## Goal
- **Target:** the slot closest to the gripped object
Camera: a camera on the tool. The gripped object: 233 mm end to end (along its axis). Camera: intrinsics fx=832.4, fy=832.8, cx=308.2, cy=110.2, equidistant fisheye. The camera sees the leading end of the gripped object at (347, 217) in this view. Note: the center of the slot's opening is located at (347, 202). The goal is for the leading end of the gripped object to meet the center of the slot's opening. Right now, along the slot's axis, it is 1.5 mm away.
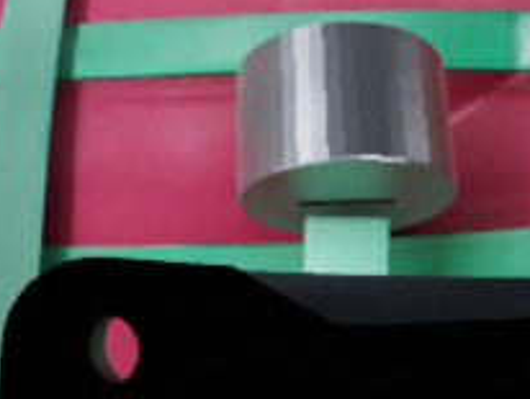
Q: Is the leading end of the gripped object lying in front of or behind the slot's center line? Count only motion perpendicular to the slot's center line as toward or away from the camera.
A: Behind
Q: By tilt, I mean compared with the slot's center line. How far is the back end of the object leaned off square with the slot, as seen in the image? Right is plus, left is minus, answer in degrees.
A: -4°
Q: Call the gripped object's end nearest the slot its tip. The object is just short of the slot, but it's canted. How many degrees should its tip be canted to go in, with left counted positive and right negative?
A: +4°
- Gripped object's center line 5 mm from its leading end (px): (346, 242)
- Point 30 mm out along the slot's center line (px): (355, 361)
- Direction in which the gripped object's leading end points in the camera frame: [0.03, -0.90, 0.44]
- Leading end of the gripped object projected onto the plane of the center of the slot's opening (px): (346, 209)
